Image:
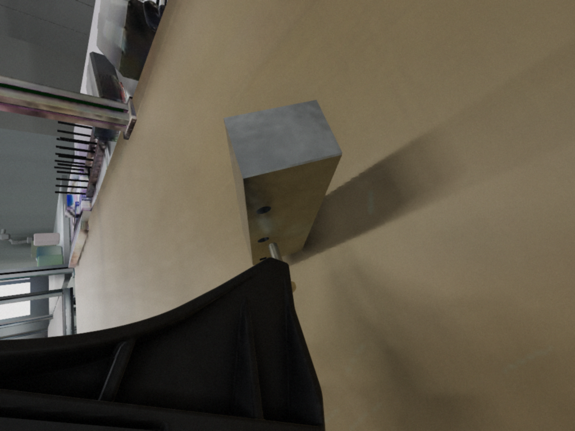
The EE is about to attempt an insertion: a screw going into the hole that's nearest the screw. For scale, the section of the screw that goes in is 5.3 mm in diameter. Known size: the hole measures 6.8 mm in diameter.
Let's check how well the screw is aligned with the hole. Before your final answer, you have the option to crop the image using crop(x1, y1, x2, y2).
crop(210, 190, 310, 290)
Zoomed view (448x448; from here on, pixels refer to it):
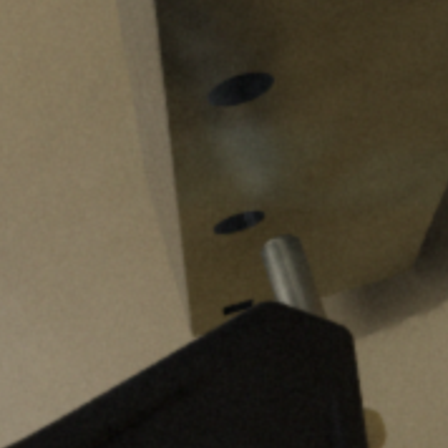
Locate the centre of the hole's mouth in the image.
(239, 222)
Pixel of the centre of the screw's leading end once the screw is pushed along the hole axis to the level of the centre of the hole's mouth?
(268, 211)
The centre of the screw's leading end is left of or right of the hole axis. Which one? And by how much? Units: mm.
4 mm right
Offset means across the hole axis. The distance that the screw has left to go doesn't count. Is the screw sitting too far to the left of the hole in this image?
No
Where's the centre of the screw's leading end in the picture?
(279, 243)
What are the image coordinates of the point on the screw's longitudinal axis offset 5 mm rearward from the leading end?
(290, 277)
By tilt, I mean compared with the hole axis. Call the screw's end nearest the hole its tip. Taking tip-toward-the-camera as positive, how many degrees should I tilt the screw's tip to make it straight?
10 degrees
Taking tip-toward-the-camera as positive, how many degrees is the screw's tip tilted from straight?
-10 degrees
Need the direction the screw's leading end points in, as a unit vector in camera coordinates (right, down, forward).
[-0.32, -0.79, 0.52]
